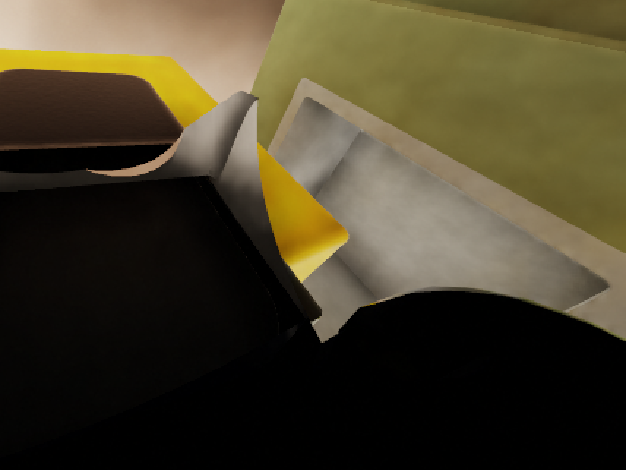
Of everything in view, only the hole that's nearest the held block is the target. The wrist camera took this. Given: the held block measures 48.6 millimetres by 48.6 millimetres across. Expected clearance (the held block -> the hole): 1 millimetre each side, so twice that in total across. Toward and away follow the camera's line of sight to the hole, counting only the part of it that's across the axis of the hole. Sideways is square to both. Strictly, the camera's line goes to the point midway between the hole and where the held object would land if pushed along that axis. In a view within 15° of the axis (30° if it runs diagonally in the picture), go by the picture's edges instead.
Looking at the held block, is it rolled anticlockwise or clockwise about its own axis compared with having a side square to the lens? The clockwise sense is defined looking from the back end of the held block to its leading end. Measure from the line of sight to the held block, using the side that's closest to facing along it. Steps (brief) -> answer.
Across its leading end, its midline runs from (150,137) to (262,318)
Square to the camera, that would run from (167,105) to (222,324)
So it's rolled about 33° anticlockwise
Answer: Anticlockwise

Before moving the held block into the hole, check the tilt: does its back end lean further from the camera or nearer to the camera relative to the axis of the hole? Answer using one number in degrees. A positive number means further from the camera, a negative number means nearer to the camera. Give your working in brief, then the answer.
If it were straight, the held block would be seen about 64° from end-on
It's seen about 59° from end-on
Its back end leans 64 - 59 = 5° nearer to the camera, so its leading end points further from the camera
Answer: -5

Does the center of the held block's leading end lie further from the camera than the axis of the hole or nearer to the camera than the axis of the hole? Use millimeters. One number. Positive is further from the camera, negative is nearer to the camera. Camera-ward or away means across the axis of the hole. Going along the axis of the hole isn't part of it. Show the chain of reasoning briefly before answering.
Leading end at (192,204), hole at (332,241)
Gap along the axis ≈ 31.8 mm
Pushed straight in, it lands at (300,191)
Its miss has a component of 15.4 px further from the camera
Scale that way ≈ 3.29 px/mm
Offset = 15.4 / 3.29 = 4.7 mm
Answer: 4.7

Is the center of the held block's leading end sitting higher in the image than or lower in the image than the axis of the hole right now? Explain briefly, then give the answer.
Leading end at (192,204), hole at (332,241)
Gap along the axis ≈ 31.8 mm
Pushed straight in, it lands at (300,191)
Its miss has a component of 54.8 px toward the top of the picture
Scale that way ≈ 4.31 px/mm
Offset = 54.8 / 4.31 = 12.7 mm
Answer: Higher

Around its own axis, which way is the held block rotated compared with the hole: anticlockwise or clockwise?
Clockwise

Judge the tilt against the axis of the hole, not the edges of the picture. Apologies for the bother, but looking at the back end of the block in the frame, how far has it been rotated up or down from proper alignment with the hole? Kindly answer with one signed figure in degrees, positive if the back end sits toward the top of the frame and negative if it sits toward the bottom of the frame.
-6°

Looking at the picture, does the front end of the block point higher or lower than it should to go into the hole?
higher
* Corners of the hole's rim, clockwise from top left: (306,94), (617,286), (364,416), (240,226)
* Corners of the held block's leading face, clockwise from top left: (171,54), (356,234), (213,362), (136,194)
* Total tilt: 7°
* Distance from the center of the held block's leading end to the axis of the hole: 13.5 mm
